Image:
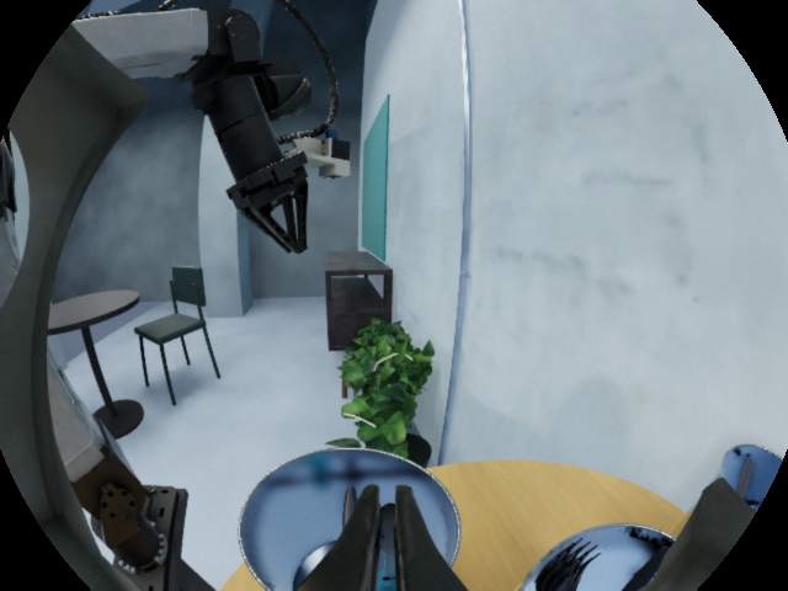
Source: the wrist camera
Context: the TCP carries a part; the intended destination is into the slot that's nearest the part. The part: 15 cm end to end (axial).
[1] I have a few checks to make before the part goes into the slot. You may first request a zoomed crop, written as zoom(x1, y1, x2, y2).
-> zoom(340, 461, 470, 591)
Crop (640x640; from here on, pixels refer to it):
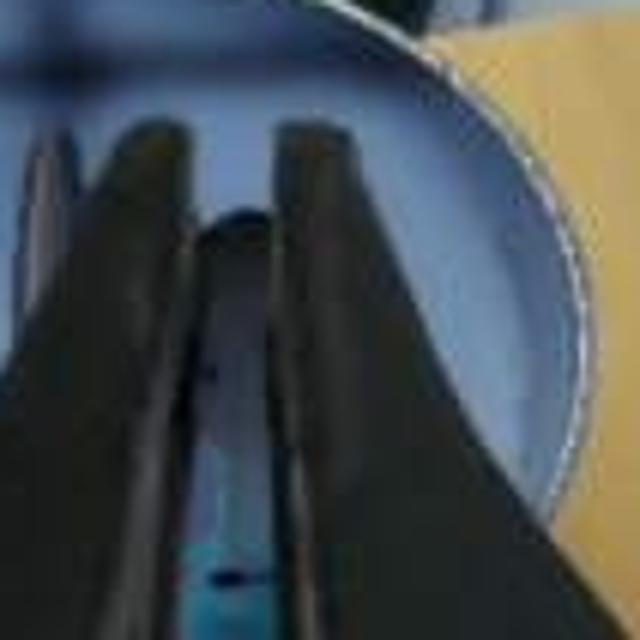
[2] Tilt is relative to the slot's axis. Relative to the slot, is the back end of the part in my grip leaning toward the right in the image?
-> No
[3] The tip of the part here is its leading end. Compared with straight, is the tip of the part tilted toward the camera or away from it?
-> The tip is tilted 28° away from the camera.
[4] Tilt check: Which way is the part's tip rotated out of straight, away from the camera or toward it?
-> The tip is rotated 28° away from the camera.
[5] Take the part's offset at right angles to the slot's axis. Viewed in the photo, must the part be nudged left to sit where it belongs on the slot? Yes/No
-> Yes
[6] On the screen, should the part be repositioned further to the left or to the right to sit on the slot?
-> It should be repositioned further to the left.
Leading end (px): [263, 565]
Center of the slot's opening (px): [248, 572]
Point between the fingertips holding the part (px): [235, 171]
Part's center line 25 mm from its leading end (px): [262, 538]
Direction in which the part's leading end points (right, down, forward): [0.00, 0.91, 0.42]
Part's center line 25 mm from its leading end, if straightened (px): [276, 470]
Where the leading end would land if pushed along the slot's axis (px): [262, 572]
